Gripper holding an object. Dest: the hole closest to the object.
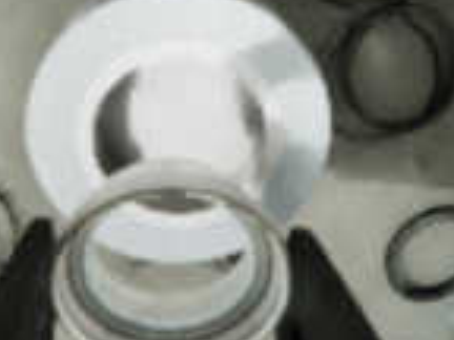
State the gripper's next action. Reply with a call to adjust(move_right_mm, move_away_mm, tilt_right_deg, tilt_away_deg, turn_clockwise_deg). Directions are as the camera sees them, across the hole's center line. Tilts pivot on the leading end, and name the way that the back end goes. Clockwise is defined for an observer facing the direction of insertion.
adjust(3.0, -4.8, -1, -1, 0)
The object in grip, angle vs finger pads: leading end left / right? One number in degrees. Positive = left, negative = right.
0
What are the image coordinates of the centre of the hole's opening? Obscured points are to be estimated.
[179, 140]
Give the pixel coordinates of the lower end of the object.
[168, 235]
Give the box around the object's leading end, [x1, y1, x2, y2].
[81, 156, 256, 300]
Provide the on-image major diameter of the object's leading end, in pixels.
176
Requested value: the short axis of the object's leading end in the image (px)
144
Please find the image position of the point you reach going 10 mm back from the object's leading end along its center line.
[169, 267]
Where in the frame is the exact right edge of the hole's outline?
[266, 138]
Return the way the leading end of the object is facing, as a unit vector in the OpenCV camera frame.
[0.06, -0.61, 0.79]
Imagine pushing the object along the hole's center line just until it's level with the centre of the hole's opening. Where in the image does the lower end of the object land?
[167, 159]
